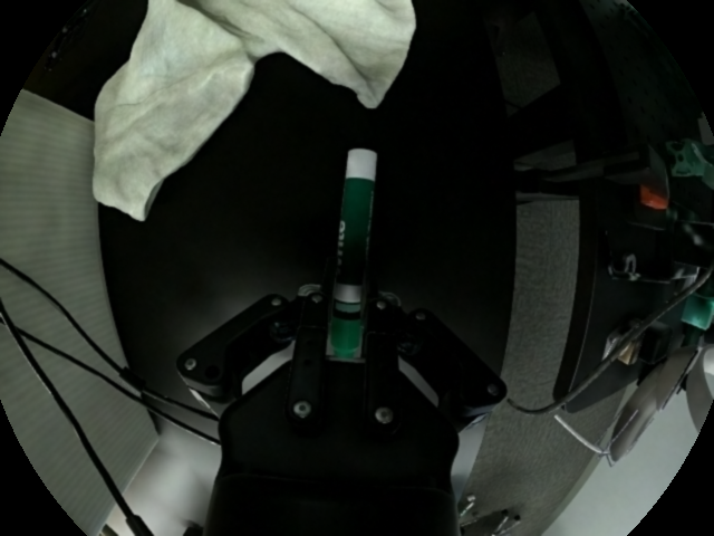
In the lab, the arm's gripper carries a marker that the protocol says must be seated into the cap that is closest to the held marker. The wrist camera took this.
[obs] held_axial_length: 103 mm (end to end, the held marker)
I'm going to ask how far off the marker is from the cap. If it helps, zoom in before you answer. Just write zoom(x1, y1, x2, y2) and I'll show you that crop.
zoom(270, 210, 410, 350)
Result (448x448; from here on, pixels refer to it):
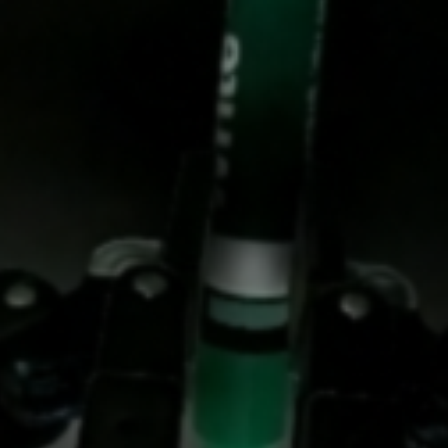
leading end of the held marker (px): (245, 333)
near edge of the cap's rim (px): (245, 351)
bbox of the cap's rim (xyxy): [204, 323, 288, 351]
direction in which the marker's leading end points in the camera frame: [-0.10, 0.98, 0.14]
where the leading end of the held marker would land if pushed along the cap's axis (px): (245, 338)

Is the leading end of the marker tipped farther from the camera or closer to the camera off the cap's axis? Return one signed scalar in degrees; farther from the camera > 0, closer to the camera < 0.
+0.1

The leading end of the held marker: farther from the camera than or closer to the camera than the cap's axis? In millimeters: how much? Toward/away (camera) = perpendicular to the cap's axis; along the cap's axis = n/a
Can't tell exactly from this view: probably between 8.0 mm closer and 2.0 mm farther. I'd look again from closer, or from another side.

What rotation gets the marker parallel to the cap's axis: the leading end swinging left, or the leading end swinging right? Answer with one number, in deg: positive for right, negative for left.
+0.6
